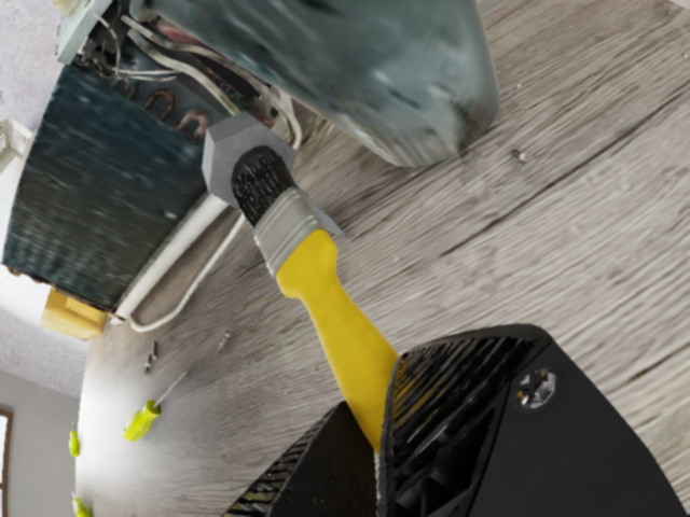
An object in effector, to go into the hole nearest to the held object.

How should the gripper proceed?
Tilt the object's back end 11° toward the top of the picture, pivoting on its leading end. Move the object 2.1 mm to the right and 4.2 mm toward the bottom of the picture. Then guide it straight in.

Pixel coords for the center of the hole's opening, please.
[253, 170]

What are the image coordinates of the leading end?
[256, 175]

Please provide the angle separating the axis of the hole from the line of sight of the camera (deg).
23

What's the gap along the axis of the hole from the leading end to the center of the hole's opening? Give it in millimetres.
17.8 mm

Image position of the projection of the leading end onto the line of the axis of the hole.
[261, 182]

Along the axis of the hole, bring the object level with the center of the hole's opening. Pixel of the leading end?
[248, 164]
